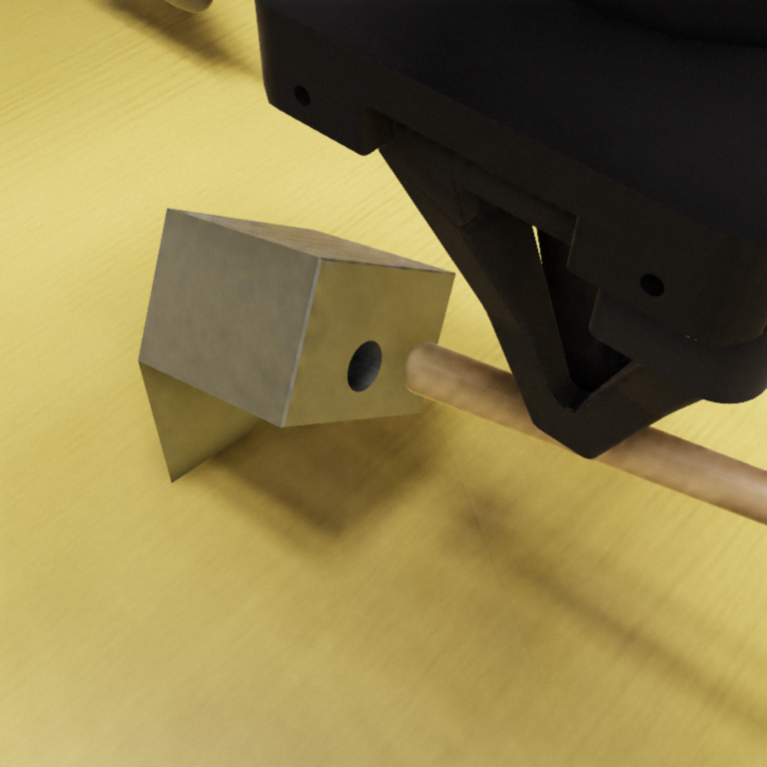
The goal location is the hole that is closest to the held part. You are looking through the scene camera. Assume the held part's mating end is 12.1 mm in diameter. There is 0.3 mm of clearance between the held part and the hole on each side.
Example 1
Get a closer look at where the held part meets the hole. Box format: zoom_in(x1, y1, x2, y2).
zoom_in(260, 210, 530, 480)
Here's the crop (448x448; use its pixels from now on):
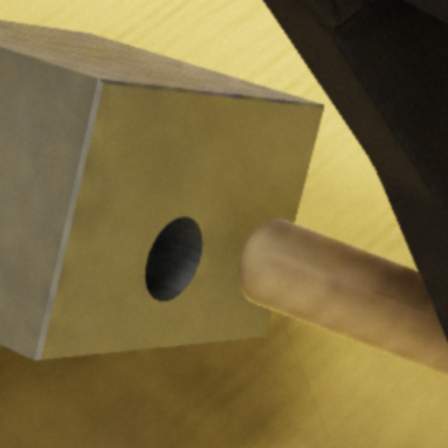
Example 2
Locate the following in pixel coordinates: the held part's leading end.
(257, 257)
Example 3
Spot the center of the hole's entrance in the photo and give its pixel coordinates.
(174, 259)
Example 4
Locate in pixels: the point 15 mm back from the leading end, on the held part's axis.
(346, 291)
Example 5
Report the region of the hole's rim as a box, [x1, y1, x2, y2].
[145, 216, 202, 301]
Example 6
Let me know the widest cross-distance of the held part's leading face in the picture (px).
85 px
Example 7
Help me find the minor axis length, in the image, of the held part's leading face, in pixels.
46 px
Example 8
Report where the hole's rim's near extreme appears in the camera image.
(149, 250)
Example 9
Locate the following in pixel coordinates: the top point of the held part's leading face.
(273, 217)
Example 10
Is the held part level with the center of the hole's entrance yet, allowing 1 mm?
No
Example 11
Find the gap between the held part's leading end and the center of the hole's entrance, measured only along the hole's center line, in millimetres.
14 mm
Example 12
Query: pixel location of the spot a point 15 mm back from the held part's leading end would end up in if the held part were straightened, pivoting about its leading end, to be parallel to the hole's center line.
(347, 291)
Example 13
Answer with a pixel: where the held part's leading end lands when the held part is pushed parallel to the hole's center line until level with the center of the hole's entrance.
(179, 227)
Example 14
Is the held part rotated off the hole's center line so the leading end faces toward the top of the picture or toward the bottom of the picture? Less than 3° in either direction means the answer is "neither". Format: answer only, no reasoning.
neither
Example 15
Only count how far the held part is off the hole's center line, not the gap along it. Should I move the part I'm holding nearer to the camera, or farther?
I should move it farther.
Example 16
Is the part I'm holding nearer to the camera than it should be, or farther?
It's nearer than it should be.
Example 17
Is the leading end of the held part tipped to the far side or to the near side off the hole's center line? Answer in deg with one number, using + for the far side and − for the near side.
+0.6
